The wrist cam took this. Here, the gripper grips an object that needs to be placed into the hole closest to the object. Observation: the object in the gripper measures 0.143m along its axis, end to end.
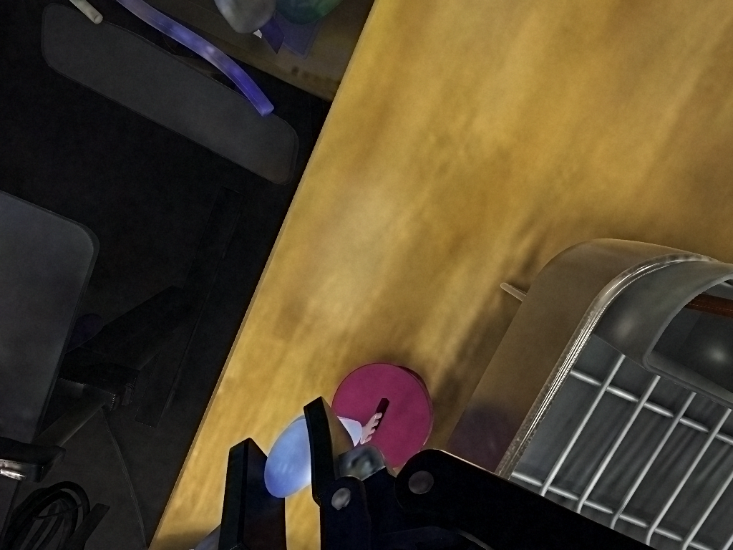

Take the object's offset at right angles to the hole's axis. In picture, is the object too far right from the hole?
Yes
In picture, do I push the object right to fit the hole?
No
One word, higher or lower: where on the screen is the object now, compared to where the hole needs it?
lower
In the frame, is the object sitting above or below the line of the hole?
Below
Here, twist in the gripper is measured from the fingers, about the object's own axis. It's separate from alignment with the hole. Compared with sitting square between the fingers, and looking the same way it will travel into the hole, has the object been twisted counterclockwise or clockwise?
counterclockwise
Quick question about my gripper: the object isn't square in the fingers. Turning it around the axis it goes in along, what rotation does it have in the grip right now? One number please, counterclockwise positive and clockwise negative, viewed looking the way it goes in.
33°
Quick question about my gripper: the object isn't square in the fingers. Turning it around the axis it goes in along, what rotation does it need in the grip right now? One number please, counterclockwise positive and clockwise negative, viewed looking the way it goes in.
-33°
